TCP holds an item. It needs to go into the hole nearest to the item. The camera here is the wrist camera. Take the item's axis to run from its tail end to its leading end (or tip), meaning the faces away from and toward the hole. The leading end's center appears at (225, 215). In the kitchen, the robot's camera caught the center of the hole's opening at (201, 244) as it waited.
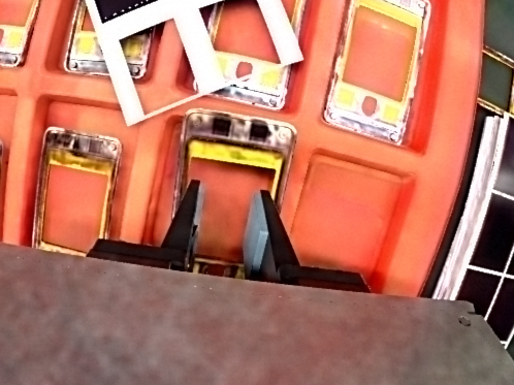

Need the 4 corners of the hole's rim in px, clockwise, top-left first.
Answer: (165, 112), (289, 139), (234, 354), (129, 332)
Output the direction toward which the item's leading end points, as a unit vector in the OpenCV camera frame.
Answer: [-0.01, -0.42, 0.91]
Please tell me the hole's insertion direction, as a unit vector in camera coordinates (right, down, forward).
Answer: [0.00, -0.24, 0.97]
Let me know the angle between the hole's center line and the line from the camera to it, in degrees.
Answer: 17.0
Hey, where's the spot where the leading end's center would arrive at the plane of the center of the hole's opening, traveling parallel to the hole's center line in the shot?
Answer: (225, 208)
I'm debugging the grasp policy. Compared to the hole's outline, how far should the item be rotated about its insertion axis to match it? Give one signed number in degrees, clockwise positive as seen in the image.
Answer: 3.3°
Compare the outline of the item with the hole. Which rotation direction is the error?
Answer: Counterclockwise
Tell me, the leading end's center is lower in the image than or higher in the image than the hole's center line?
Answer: higher
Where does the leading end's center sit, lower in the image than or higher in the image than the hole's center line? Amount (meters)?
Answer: 0.0194 m higher
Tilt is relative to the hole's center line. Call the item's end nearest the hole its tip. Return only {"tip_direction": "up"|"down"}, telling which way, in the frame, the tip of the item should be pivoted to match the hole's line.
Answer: {"tip_direction": "down"}
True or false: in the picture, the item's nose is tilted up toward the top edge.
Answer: True
